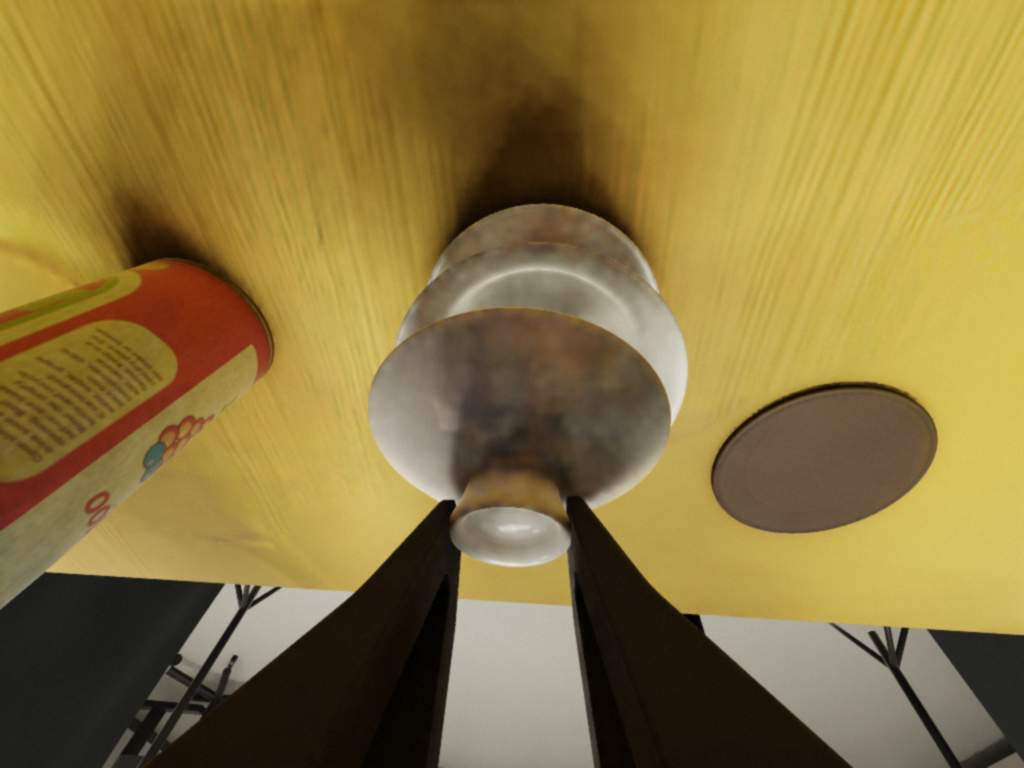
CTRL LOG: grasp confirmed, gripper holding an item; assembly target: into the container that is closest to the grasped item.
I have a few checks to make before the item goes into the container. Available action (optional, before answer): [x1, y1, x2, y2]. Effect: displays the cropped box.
[220, 110, 770, 660]
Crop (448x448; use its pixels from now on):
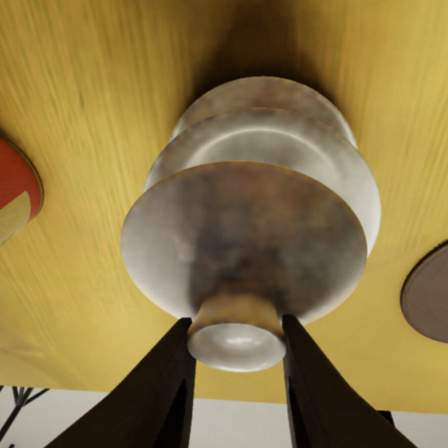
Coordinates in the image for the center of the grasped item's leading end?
(241, 263)
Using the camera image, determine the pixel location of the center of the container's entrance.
(257, 229)
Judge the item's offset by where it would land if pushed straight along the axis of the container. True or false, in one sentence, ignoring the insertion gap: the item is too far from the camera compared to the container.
False, it is not too far from the camera.
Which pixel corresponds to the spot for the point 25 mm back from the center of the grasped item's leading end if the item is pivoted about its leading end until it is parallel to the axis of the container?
(234, 327)
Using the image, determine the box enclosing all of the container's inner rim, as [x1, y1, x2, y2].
[151, 118, 373, 306]
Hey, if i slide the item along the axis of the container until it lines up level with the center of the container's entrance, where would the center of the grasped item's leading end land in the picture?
(246, 224)
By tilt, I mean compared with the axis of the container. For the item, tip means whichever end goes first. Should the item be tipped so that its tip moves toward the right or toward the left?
Its tip should move toward the right.
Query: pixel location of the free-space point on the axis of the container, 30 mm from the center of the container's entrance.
(254, 285)
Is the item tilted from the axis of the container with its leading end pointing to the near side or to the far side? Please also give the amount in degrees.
near side, 8°
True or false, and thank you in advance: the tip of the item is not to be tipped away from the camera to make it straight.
False
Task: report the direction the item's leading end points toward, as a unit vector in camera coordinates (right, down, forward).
[0.06, -0.66, 0.75]
